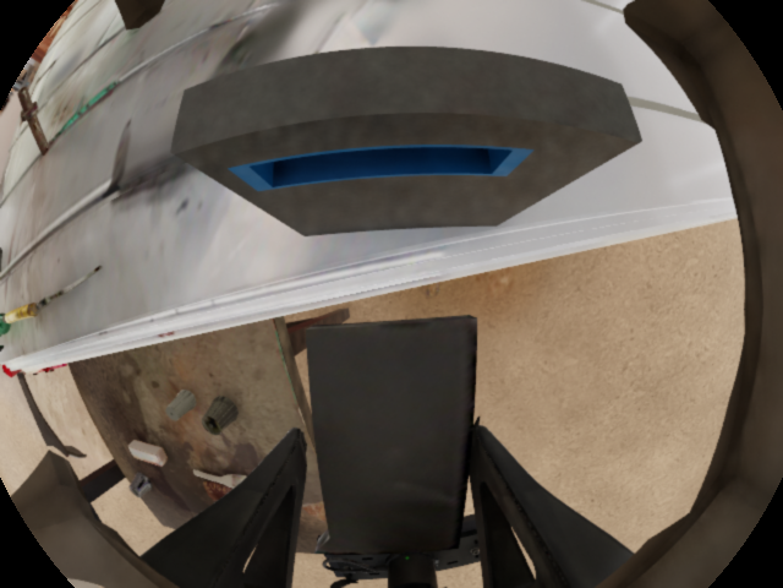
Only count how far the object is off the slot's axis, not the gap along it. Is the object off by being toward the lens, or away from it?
Away from the lens, 27.9 mm.
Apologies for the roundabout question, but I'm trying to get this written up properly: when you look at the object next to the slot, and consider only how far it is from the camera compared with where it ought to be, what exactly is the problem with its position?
It's too far from the camera
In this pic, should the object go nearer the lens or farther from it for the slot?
Nearer
